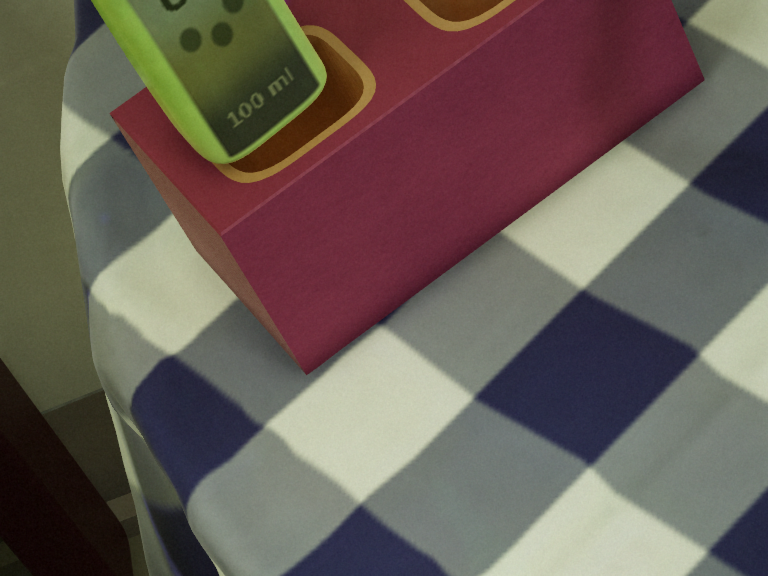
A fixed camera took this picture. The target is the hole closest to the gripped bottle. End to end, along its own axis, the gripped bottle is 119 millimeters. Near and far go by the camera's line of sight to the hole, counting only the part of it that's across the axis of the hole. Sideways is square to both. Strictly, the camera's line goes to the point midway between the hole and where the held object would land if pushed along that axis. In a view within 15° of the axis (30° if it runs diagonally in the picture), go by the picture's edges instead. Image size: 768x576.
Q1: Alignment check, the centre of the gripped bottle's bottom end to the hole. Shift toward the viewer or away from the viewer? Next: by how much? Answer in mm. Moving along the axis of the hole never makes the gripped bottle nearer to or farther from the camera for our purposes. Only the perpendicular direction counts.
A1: Toward, 4.7 mm

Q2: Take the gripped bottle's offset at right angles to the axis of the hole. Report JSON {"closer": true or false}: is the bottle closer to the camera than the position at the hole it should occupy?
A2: {"closer": false}

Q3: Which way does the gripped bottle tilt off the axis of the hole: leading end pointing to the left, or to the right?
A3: Right

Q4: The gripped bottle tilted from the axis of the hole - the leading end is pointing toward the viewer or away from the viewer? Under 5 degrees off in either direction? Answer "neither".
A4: neither

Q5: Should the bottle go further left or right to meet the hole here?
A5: right

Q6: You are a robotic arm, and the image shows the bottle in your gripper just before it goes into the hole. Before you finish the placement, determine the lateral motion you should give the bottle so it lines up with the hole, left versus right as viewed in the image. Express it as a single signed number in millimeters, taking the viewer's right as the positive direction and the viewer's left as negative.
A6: +5.9 mm
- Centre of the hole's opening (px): (278, 102)
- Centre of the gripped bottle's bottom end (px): (248, 95)
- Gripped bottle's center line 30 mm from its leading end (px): (197, 21)
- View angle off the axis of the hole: 51 degrees
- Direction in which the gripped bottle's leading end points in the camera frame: [0.39, 0.58, 0.71]
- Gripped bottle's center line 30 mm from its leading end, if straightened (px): (202, 15)
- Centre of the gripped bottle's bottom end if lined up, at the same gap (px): (273, 94)
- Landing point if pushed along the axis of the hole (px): (253, 103)
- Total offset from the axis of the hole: 7.6 mm
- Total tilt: 4 degrees
